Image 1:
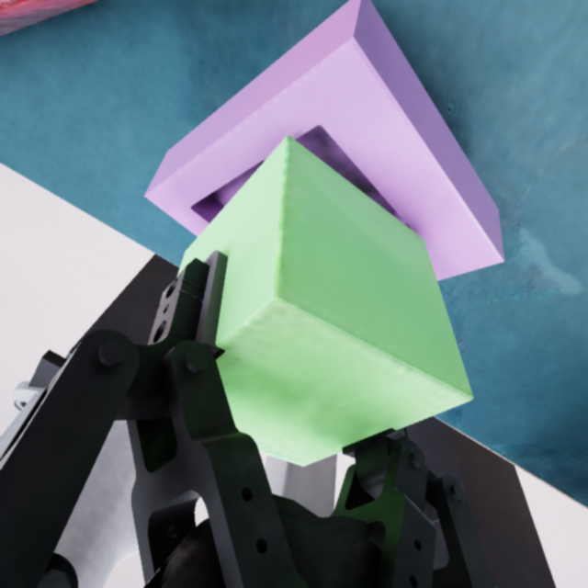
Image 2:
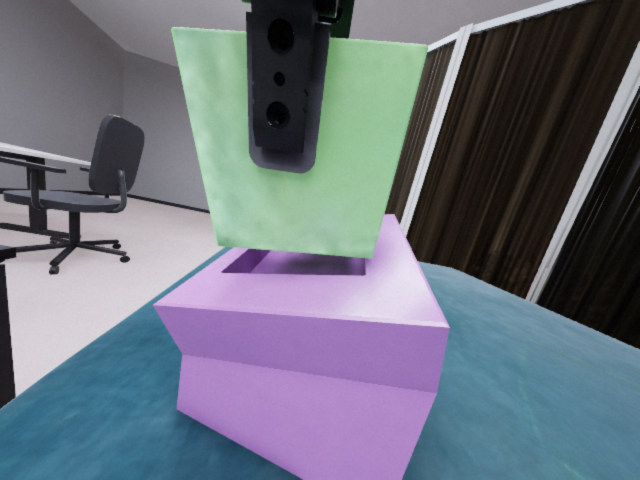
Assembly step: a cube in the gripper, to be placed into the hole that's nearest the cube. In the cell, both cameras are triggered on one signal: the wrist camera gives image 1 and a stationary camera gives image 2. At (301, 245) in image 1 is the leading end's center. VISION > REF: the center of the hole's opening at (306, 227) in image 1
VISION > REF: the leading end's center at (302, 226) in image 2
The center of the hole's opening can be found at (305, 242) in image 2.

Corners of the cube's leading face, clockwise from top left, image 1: (288, 130), (424, 239), (309, 320), (184, 251)
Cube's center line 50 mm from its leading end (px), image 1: (295, 347)
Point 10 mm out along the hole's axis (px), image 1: (302, 245)
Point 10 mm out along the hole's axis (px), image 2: (303, 226)
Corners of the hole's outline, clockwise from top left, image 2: (217, 273), (276, 225), (365, 221), (365, 275)
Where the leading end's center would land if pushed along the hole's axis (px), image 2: (305, 241)
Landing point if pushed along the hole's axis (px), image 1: (305, 226)
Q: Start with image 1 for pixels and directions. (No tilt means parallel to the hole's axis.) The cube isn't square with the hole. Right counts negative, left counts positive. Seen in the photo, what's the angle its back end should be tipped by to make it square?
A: 6.5°
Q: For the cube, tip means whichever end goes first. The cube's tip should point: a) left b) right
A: b
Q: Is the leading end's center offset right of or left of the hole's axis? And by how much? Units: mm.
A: Left, 0.5 mm
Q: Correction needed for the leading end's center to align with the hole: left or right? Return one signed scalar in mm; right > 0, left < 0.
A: 0.5
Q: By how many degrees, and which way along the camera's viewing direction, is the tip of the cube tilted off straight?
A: 9.3° away from the camera
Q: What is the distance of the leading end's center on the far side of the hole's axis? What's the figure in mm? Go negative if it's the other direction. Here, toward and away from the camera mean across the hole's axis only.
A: 0.0
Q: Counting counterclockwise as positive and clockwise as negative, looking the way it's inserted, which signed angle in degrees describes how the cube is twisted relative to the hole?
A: 10.3°
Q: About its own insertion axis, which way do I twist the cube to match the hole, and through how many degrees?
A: Clockwise, through 10.3 degrees.
